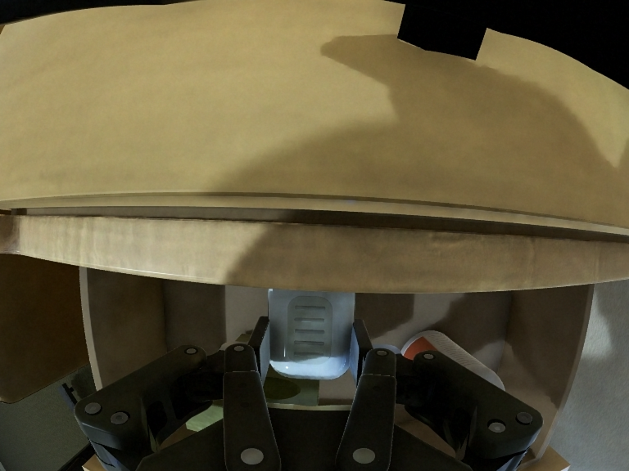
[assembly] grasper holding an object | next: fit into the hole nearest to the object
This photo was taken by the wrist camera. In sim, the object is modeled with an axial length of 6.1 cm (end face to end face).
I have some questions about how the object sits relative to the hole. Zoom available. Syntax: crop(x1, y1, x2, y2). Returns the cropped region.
crop(180, 191, 460, 471)
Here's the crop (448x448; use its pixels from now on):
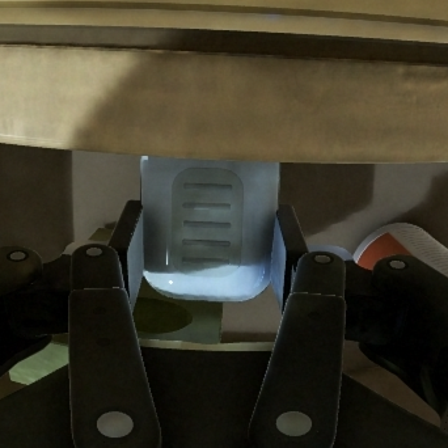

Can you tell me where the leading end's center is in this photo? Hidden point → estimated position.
(206, 299)

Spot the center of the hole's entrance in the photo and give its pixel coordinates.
(122, 311)

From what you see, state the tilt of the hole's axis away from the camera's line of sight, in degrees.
59 deg

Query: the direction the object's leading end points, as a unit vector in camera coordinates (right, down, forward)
[-0.03, 1.00, -0.08]

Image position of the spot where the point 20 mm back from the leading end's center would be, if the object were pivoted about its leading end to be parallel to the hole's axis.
(209, 247)

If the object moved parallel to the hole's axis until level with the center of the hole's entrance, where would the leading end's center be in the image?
(206, 308)

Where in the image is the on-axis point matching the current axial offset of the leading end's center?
(122, 302)

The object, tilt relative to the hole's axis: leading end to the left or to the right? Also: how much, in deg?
Right, 1 deg

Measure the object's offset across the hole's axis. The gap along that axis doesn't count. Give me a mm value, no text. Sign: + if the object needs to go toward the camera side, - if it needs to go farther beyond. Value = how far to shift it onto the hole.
4.2

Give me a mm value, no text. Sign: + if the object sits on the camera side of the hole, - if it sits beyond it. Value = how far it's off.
-4.2

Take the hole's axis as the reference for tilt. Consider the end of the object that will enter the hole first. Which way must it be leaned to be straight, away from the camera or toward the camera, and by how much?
Away from the camera, 4°

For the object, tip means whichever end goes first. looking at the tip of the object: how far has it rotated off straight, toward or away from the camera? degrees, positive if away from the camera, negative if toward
-4°

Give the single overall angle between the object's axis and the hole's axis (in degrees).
4 deg
